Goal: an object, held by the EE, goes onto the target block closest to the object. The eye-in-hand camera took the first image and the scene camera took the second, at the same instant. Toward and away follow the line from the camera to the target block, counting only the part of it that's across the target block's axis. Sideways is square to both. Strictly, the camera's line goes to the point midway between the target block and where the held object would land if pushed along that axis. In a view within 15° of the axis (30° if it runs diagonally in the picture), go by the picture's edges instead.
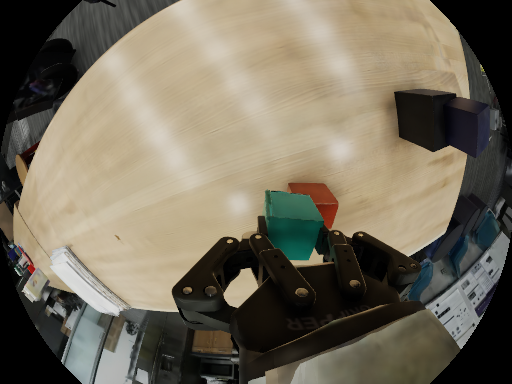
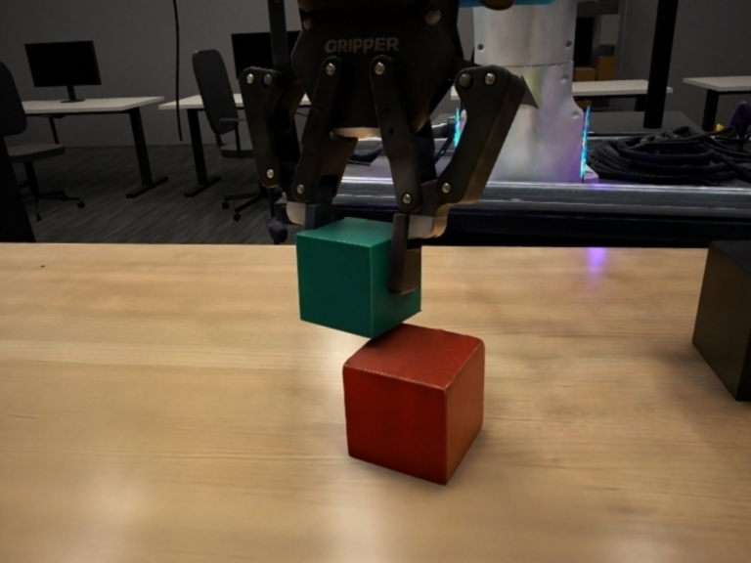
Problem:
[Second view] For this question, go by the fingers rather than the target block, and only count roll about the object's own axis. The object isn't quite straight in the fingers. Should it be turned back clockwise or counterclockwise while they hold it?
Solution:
It should be turned back counterclockwise, 6 degrees.

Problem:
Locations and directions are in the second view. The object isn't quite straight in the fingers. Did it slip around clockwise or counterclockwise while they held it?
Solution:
It slipped around clockwise, 6 degrees.

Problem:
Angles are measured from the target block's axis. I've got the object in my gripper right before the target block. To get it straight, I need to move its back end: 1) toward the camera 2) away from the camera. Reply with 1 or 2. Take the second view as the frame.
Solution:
1

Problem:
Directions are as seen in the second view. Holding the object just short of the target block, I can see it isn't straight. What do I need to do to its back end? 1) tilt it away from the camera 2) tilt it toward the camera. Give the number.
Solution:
2

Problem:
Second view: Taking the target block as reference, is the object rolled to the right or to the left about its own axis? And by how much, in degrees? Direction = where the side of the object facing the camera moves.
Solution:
Left, 6 degrees

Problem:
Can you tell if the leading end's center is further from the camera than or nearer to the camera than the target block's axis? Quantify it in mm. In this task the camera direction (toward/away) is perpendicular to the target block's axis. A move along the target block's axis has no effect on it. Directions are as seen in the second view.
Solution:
Further, 32 mm

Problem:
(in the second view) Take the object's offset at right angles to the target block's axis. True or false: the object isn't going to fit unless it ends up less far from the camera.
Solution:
True

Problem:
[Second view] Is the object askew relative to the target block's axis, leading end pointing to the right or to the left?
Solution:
Left

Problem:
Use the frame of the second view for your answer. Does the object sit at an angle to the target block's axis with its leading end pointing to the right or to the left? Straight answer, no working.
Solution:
Left

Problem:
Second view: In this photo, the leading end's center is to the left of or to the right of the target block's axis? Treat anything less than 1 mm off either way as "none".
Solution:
Left
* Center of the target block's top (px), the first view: (314, 222)
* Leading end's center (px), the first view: (283, 211)
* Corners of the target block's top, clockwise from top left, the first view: (295, 203), (340, 203), (328, 237), (289, 239)
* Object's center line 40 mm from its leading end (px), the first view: (290, 236)
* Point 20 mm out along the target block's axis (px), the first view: (319, 234)
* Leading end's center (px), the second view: (361, 316)
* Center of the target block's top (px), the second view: (415, 350)
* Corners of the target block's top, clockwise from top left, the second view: (340, 363), (390, 319), (486, 337), (446, 388)
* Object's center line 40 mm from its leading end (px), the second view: (360, 239)
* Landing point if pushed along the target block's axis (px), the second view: (362, 321)
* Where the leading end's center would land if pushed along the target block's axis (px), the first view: (283, 210)

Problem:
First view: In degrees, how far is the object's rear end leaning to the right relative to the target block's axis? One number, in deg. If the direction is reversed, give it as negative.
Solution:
2

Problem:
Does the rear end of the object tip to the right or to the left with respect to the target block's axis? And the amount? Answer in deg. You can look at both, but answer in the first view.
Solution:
Right, 2 degrees
